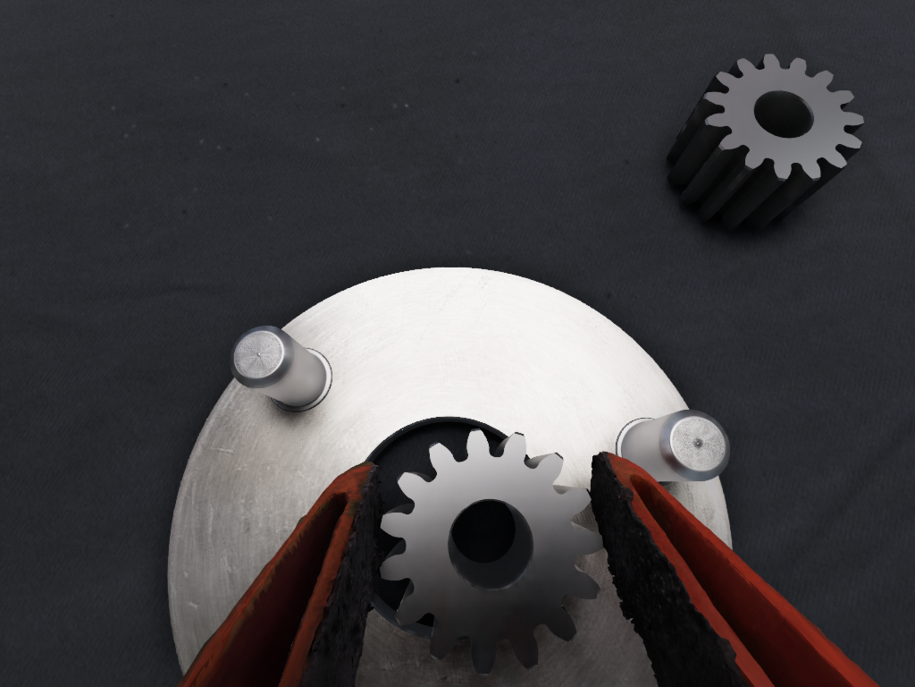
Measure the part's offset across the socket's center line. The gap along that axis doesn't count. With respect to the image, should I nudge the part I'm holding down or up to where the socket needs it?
up
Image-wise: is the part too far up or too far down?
Too far down
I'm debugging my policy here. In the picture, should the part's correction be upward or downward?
Upward
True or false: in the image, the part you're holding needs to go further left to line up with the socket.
True
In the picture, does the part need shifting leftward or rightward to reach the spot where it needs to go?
It needs shifting leftward.
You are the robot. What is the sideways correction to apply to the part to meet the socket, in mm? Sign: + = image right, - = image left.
-8.6 mm
